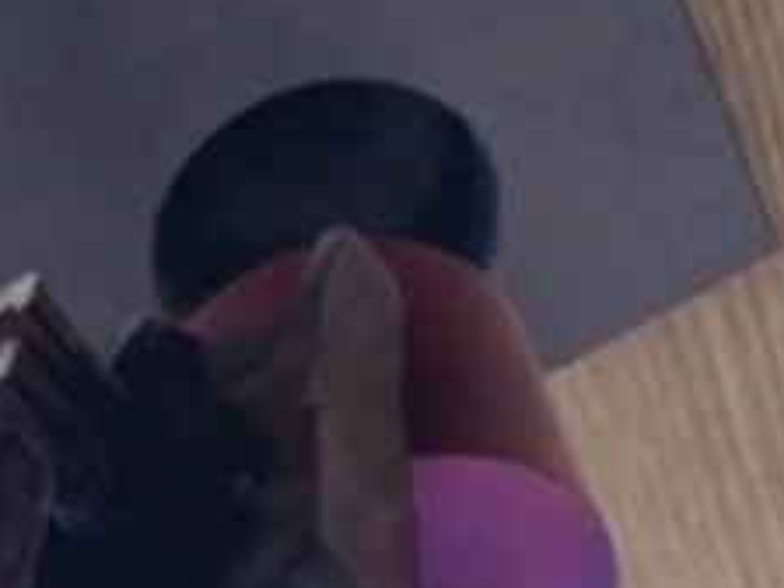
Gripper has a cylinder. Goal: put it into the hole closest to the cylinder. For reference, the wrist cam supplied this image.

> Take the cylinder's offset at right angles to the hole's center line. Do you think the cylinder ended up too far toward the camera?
No
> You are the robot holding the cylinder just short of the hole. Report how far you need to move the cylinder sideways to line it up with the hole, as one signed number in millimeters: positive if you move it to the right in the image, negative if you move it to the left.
+3.6 mm
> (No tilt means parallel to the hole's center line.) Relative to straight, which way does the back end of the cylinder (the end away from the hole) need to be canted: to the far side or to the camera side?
Camera side
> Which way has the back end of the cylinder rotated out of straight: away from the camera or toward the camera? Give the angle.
Away from the camera, 6°
